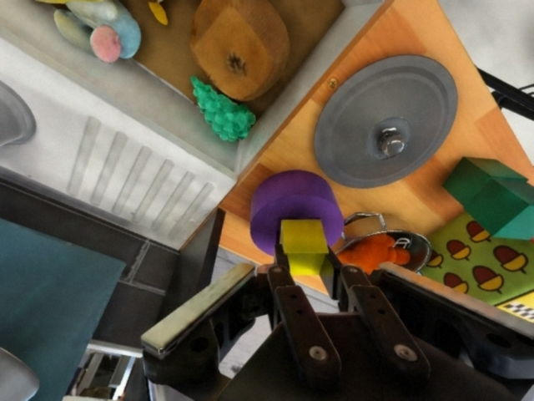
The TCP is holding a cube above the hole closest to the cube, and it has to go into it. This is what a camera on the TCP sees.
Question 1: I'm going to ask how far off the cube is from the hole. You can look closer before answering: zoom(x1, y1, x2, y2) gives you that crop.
zoom(250, 160, 370, 280)
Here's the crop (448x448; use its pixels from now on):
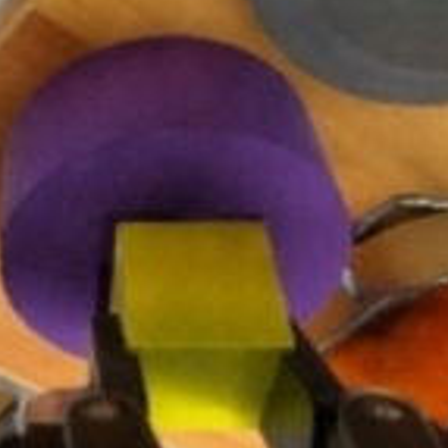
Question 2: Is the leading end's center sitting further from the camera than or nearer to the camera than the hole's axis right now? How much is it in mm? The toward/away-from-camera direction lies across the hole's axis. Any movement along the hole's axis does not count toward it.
nearer, 6.3 mm
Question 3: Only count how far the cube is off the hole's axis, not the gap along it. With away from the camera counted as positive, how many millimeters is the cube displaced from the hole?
-6.3 mm
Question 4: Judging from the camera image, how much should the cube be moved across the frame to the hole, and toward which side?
1.8 mm toward the left
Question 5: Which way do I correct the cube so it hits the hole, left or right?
left
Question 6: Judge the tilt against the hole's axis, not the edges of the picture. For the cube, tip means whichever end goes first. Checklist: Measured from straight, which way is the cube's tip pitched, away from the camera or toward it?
The tip is pitched 5° toward the camera.
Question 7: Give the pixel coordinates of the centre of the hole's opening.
(174, 268)
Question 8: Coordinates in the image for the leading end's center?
(182, 268)
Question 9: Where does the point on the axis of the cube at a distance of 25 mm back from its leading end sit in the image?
(199, 375)
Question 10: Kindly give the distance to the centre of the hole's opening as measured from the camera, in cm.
18.6 cm
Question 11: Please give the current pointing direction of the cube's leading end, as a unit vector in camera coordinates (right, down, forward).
[-0.02, -0.70, 0.71]
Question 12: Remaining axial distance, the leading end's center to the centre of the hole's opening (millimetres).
6.0 mm
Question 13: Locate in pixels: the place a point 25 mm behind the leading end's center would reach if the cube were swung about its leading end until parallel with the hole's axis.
(199, 368)
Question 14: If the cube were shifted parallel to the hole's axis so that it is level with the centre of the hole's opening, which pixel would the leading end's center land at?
(179, 247)
